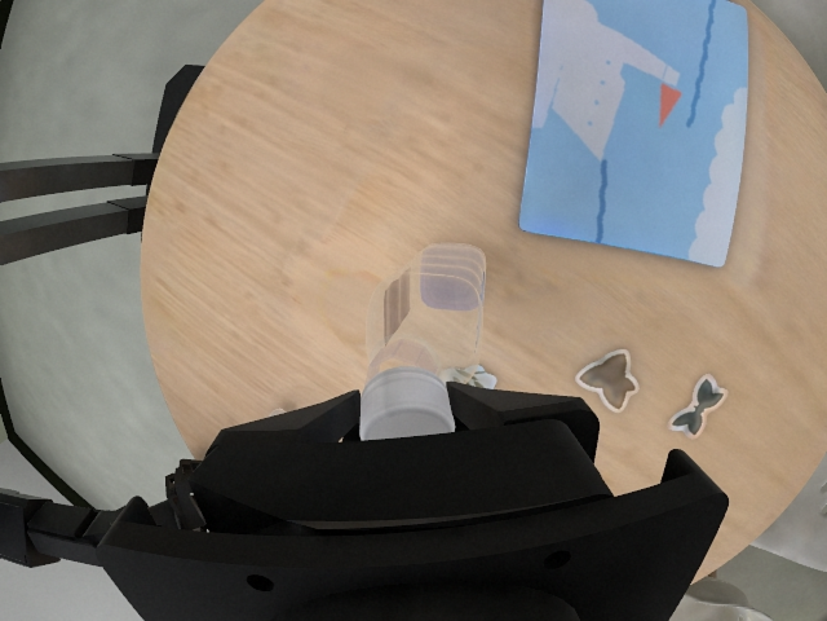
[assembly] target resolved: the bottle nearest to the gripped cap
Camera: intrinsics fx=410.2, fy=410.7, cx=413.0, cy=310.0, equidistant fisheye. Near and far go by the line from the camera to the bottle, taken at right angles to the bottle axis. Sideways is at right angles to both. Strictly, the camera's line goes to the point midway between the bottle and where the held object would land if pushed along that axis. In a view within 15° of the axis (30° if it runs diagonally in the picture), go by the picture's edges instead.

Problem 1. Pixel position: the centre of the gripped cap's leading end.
[404, 395]

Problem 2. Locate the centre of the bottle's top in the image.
[396, 386]

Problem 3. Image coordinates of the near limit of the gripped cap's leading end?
[421, 365]

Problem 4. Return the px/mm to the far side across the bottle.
2.2

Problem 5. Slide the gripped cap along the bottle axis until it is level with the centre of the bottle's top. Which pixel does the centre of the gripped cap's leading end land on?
[407, 388]

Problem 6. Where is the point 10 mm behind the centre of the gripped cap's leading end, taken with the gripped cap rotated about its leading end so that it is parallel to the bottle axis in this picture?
[398, 408]

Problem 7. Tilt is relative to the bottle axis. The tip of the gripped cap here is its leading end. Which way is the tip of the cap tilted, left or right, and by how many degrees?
Left, 21 degrees

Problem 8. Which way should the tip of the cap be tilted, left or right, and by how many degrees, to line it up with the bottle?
Right, 21 degrees

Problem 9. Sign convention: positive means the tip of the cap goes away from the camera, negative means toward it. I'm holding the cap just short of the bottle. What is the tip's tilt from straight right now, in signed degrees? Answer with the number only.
-8

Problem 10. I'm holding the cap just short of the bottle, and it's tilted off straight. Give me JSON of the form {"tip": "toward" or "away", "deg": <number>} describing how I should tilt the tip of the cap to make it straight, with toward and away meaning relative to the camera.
{"tip": "away", "deg": 8}

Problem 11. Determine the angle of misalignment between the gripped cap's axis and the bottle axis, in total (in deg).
22
